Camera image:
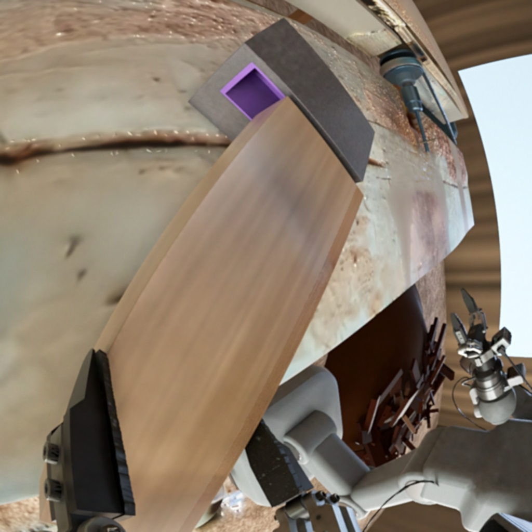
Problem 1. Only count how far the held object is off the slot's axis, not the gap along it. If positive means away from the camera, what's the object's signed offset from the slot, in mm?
+4.8 mm
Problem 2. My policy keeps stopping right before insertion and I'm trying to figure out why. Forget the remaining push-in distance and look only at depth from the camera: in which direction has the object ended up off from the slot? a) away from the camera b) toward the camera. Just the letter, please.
a
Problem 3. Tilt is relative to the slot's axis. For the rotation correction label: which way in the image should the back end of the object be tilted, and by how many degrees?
Right, 4°
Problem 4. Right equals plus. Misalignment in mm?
22.8 mm
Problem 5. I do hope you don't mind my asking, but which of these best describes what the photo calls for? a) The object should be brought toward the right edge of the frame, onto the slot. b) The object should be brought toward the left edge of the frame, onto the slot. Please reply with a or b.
b
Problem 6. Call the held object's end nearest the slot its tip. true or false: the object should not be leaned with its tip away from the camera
false
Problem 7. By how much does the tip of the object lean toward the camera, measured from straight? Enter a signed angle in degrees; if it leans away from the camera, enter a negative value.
3°
